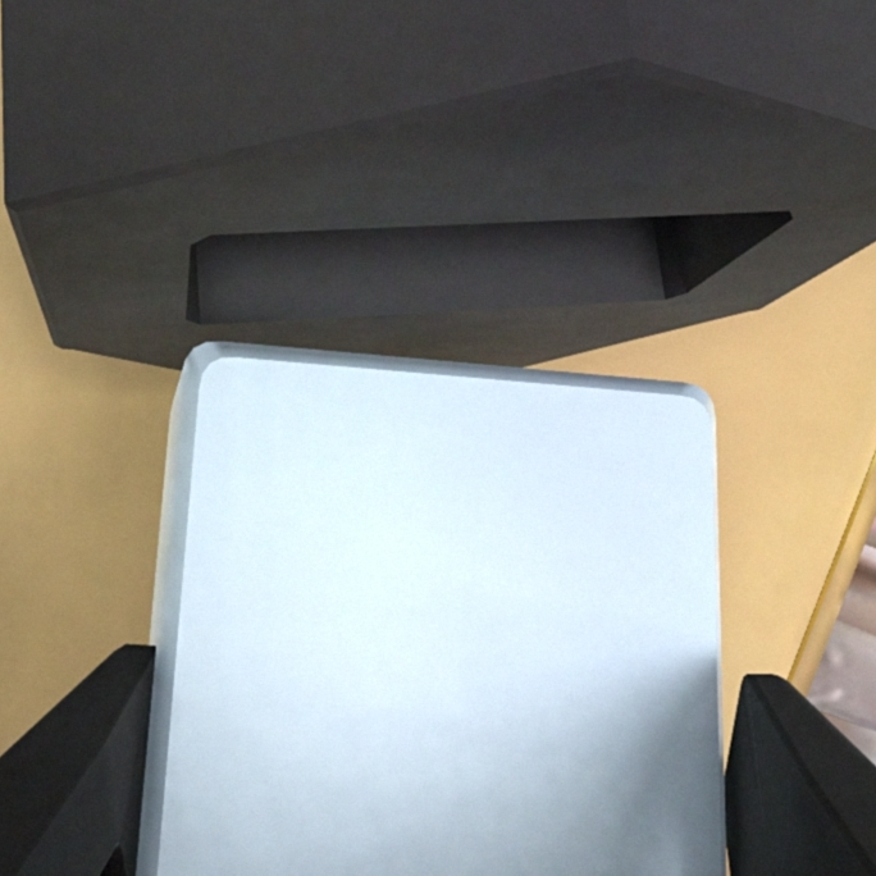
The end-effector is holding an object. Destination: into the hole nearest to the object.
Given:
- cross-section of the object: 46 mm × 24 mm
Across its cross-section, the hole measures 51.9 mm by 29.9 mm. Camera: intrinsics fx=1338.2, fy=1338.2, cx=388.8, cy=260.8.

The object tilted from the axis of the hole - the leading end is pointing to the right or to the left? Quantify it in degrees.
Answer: right, 8 degrees
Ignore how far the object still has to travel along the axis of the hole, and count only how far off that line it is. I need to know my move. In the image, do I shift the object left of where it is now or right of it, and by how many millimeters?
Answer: Right of it, 4.7 mm
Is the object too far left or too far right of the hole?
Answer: left
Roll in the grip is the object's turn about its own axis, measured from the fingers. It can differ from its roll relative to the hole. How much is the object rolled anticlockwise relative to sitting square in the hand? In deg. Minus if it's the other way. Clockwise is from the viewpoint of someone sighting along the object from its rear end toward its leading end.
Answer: -13
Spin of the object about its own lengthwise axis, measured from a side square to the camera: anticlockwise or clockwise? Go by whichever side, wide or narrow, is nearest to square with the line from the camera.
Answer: clockwise
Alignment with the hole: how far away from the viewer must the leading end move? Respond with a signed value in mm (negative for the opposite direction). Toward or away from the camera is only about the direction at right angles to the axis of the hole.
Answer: -1.3
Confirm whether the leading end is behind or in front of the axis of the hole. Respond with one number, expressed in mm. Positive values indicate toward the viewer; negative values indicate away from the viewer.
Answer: -1.3
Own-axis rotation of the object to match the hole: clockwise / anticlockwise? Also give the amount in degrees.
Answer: anticlockwise, 2 degrees
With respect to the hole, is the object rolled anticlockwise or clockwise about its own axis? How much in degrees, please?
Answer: clockwise, 2 degrees
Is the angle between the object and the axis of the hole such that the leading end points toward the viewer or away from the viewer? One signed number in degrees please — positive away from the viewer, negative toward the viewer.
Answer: 1
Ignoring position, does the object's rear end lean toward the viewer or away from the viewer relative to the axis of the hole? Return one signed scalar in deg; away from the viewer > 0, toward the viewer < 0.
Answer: -1
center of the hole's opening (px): [471, 272]
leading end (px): [432, 379]
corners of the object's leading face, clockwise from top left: [193, 330], [715, 376], [619, 417], [178, 381]
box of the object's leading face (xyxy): [178, 330, 715, 417]
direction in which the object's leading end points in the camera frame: [0.04, -0.96, 0.28]
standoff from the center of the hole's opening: 9.3 mm
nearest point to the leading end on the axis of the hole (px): [483, 371]
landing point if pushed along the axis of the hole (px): [422, 281]
